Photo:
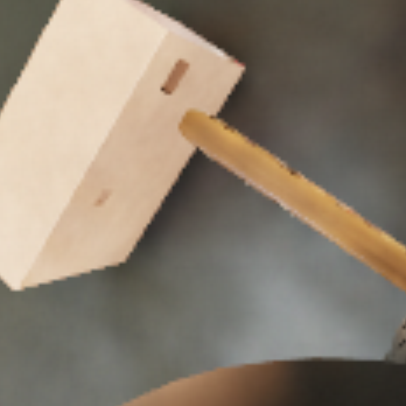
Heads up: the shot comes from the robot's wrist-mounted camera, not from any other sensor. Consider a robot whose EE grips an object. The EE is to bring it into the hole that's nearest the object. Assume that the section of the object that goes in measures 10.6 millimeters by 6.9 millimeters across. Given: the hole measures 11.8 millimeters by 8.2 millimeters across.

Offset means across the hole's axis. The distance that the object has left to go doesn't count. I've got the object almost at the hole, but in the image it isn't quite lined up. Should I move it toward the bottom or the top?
top
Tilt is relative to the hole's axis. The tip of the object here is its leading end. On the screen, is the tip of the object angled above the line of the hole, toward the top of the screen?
No
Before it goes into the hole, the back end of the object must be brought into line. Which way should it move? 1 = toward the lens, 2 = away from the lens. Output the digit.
1
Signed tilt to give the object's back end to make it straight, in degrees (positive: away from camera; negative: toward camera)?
-4°
